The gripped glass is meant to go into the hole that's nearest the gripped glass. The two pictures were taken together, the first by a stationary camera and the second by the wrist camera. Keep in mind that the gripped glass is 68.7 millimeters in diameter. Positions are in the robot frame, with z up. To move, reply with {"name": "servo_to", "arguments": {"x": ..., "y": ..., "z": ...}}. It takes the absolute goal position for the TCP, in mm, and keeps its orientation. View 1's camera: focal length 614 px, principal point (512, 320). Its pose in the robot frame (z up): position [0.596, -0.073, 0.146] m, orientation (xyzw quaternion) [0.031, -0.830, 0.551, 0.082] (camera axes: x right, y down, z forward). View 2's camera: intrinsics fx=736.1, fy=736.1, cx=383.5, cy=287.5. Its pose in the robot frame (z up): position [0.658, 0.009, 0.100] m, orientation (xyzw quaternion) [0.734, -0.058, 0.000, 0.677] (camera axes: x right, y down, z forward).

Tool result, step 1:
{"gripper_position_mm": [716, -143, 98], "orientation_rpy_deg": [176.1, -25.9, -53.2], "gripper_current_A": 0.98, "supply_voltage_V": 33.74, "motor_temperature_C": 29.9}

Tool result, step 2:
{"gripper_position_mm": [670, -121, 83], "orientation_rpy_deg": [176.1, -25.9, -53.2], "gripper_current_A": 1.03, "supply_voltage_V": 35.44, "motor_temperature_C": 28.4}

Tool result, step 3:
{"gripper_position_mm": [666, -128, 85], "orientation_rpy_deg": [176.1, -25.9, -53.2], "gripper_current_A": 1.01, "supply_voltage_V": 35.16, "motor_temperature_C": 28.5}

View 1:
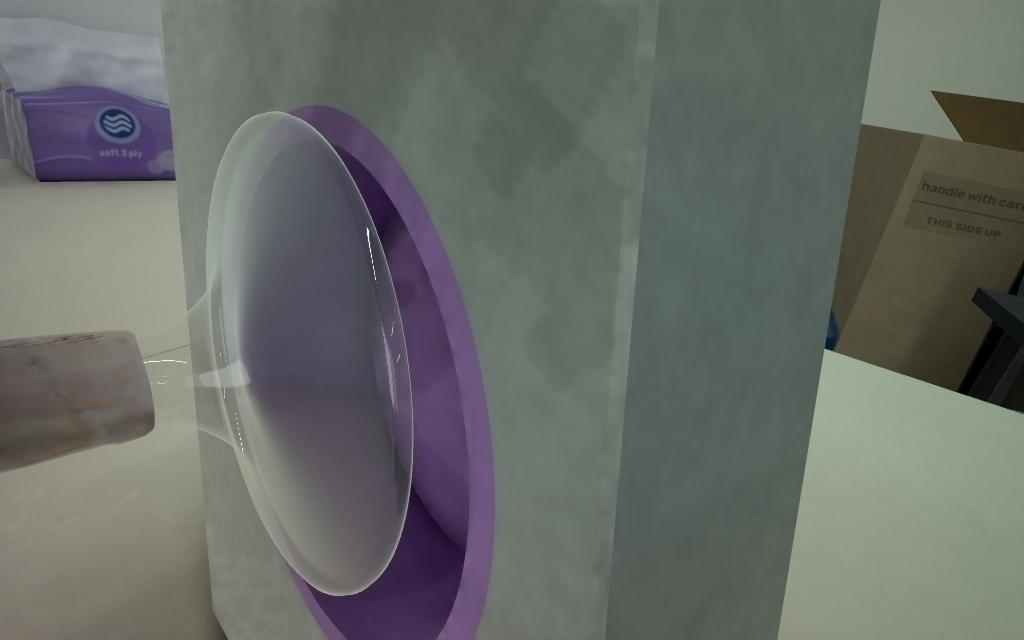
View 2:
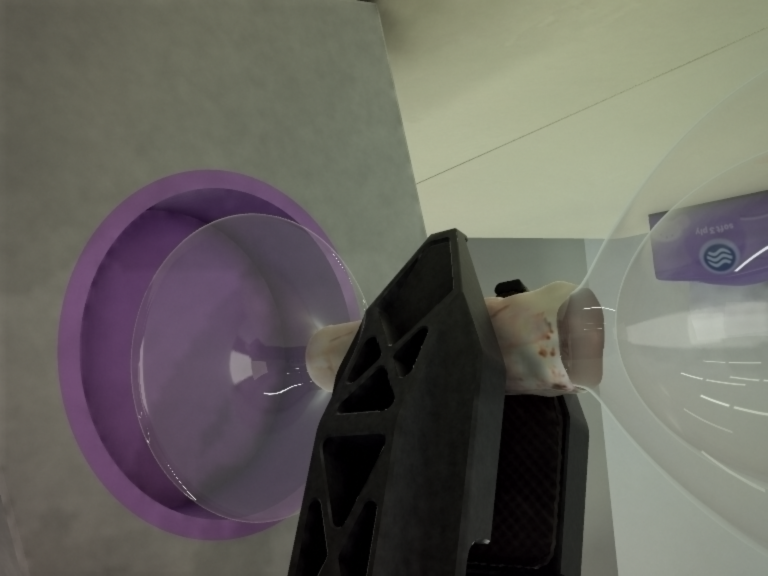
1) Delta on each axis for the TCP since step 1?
[-50, 15, -13]
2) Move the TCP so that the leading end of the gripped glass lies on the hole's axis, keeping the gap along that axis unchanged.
{"name": "servo_to", "arguments": {"x": 662, "y": -122, "z": 81}}
